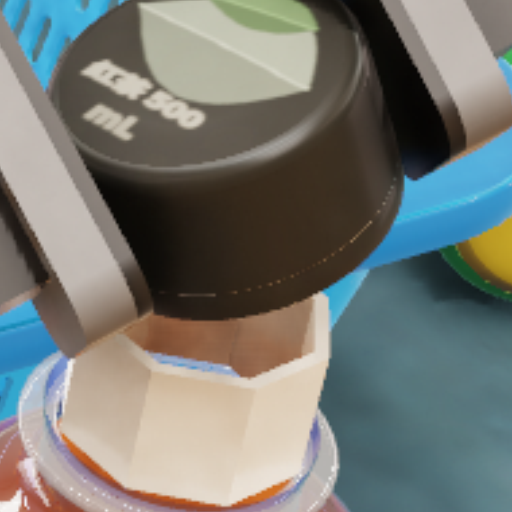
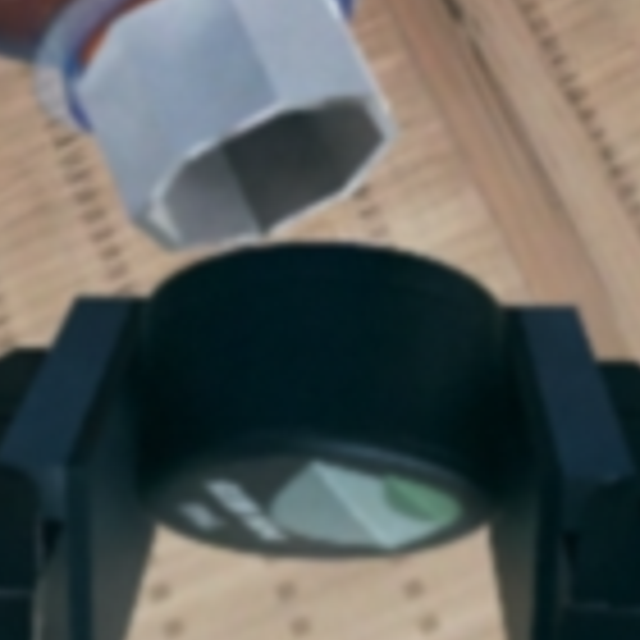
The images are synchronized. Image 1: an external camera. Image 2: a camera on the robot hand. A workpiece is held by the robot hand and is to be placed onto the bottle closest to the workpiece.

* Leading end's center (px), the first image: (240, 206)

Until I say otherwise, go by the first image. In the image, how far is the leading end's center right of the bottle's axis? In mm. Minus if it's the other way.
0.7

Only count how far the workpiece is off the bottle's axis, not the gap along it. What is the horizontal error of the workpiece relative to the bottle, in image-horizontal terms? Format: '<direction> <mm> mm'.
right 0.7 mm
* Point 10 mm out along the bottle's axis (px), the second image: (315, 274)
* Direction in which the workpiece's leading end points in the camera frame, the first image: [0.27, 0.76, 0.59]
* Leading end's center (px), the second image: (324, 319)
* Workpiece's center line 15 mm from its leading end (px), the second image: (320, 488)
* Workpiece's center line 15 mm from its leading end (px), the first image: (205, 84)

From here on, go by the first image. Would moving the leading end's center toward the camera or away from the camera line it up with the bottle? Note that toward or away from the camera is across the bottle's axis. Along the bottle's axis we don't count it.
Away

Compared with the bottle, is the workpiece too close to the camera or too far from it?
Too close
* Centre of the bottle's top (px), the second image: (270, 177)
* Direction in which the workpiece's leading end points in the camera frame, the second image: [0.01, -0.88, 0.47]
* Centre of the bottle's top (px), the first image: (209, 307)
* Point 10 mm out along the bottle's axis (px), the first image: (229, 221)

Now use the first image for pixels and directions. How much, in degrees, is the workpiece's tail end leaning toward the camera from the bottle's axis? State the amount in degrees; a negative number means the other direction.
12
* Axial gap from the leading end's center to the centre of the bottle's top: 13.3 mm
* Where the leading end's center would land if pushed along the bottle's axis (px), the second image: (265, 189)
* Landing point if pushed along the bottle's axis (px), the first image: (214, 320)

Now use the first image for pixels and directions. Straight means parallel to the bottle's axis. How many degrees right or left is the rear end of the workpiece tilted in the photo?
22° left.
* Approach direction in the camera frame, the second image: [-0.40, -0.83, 0.39]

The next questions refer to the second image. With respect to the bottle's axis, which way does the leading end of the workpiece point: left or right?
Right
